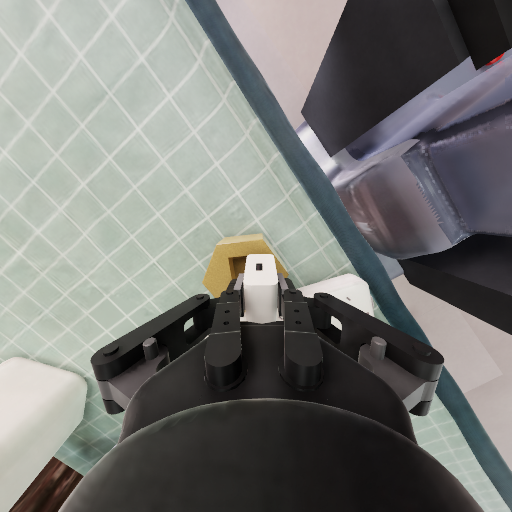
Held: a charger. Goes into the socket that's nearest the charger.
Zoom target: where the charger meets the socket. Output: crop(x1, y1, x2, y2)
crop(200, 220, 330, 350)
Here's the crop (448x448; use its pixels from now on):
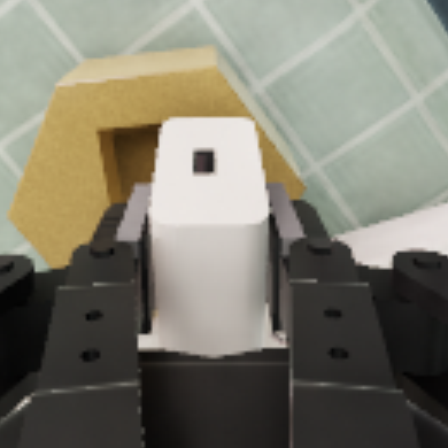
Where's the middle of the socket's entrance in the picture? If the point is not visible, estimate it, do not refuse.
(154, 203)
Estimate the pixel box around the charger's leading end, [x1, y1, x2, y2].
[168, 116, 246, 255]
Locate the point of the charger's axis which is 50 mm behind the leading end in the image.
(210, 314)
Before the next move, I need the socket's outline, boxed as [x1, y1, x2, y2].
[96, 120, 207, 280]
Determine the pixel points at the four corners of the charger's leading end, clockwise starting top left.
(168, 117), (246, 116), (244, 254), (175, 255)
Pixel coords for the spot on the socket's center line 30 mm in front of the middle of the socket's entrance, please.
(143, 249)
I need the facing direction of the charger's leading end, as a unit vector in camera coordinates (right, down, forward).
[0.02, -0.45, 0.89]
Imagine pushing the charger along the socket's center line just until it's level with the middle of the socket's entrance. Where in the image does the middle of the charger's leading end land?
(208, 182)
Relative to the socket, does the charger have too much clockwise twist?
Yes.
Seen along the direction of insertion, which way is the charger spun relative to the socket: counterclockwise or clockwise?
It's spun clockwise.
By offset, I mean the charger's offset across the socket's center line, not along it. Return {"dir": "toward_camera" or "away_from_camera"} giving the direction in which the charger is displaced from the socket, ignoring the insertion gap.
{"dir": "toward_camera"}
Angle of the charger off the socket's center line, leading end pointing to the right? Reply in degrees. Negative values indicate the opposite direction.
-1.8
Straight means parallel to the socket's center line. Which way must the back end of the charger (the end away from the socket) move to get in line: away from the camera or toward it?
Toward it
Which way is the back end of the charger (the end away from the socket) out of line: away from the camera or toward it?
Away from the camera
